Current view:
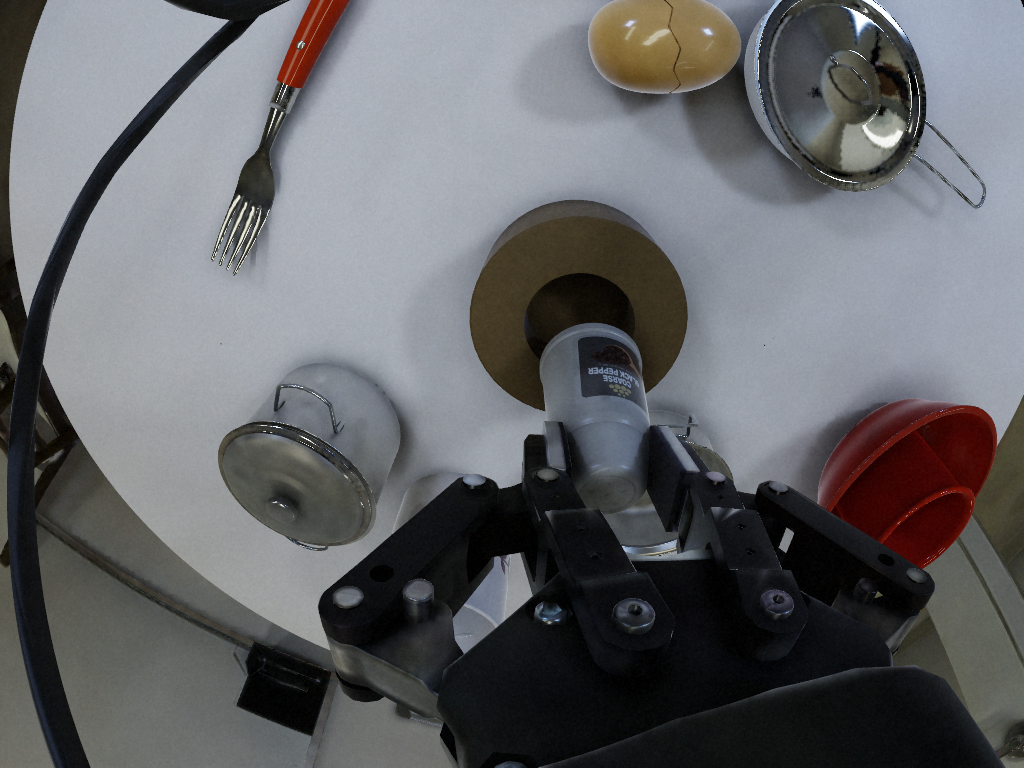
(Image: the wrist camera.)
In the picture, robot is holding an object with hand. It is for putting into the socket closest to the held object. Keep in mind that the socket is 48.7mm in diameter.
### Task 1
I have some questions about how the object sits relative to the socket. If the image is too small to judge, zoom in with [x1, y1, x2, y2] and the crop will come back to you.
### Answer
[440, 270, 770, 600]
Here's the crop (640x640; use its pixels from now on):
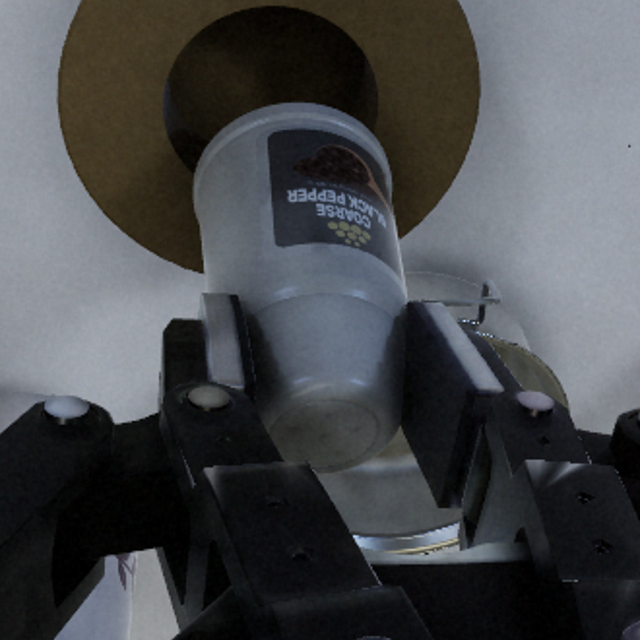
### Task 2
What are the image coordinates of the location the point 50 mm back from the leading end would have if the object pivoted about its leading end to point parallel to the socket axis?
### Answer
(309, 319)
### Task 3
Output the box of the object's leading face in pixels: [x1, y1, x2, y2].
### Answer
[193, 99, 388, 257]
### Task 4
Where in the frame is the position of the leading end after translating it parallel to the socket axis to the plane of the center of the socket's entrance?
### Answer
(290, 172)
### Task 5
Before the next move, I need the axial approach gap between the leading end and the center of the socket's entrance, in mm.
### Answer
5.2 mm
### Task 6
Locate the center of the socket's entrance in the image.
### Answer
(271, 109)
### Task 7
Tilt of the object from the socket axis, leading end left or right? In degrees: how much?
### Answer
Left, 0.1°
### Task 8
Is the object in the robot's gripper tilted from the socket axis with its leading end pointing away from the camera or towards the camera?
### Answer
Towards
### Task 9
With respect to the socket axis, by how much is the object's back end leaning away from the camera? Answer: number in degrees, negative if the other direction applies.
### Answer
7.0
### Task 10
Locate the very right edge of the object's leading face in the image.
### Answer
(388, 171)
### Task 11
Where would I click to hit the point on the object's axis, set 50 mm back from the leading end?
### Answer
(312, 343)
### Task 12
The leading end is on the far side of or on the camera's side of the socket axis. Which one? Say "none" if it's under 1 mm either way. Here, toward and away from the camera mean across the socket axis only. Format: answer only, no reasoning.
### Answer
Far side
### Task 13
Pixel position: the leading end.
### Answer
(291, 183)
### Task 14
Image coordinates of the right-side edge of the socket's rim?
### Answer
(378, 94)
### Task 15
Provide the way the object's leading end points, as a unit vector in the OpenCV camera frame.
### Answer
[0.05, -0.63, 0.78]
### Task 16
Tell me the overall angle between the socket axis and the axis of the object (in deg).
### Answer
7.0°
